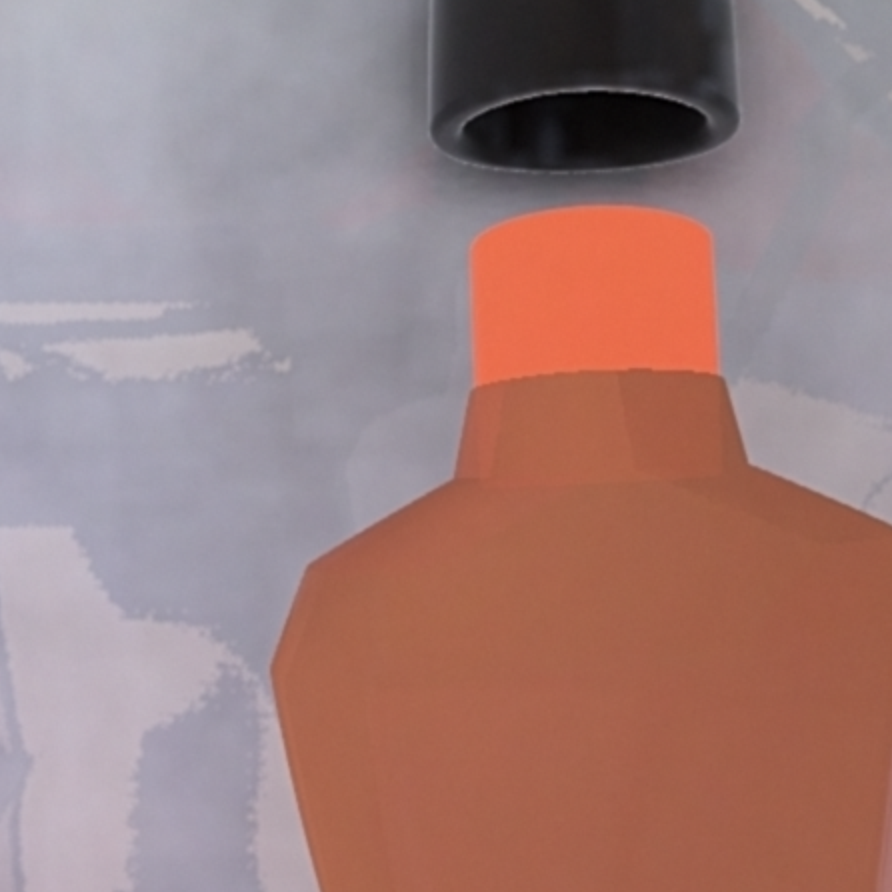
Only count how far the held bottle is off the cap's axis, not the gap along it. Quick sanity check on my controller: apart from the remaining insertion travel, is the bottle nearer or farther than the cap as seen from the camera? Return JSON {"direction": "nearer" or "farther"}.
{"direction": "nearer"}
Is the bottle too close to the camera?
Yes.
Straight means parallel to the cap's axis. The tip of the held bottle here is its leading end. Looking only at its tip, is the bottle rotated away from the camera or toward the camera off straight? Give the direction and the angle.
Away from the camera, 7°
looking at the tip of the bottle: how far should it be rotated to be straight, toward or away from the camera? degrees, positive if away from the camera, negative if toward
-7°
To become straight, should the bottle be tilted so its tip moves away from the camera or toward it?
It should be tilted so its tip moves toward the camera.
